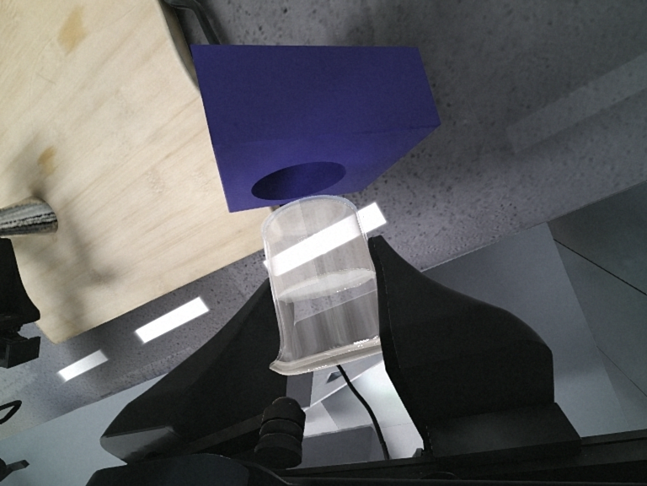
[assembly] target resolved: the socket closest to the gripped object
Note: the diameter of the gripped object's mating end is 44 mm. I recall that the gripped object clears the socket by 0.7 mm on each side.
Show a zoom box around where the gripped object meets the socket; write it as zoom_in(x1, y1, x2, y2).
zoom_in(130, 120, 420, 410)
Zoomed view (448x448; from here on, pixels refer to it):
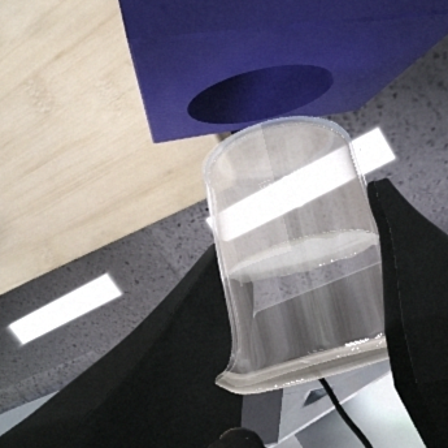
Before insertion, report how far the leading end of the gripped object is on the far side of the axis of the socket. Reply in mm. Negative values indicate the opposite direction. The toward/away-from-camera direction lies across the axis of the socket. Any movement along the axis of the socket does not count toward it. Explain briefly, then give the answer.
Leading end at [275, 149], socket at [262, 98]
Gap along the axis ≈ 17.1 mm
Pushed straight in, it lands at [262, 94]
Its miss has a component of 3.8 px to the near side
Scale that way ≈ 1.09 px/mm
Offset = 3.8 / 1.09 = 3.5 mm
Answer: -3.5
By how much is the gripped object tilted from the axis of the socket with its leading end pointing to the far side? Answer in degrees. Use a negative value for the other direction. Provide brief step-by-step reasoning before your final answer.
If it were straight, the gripped object would be seen about 79° from end-on
It's seen about 65° from end-on
Its tail end leans 79 - 65 = 14° to the near side, so its leading end points to the far side
Answer: 14
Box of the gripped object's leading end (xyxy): [207, 111, 341, 178]
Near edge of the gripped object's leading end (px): [267, 115]
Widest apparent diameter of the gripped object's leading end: 137 px
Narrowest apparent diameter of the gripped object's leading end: 60 px
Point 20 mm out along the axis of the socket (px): [277, 161]
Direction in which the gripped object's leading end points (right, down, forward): [-0.24, -0.91, 0.33]
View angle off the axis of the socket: 72°
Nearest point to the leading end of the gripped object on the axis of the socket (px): [275, 151]
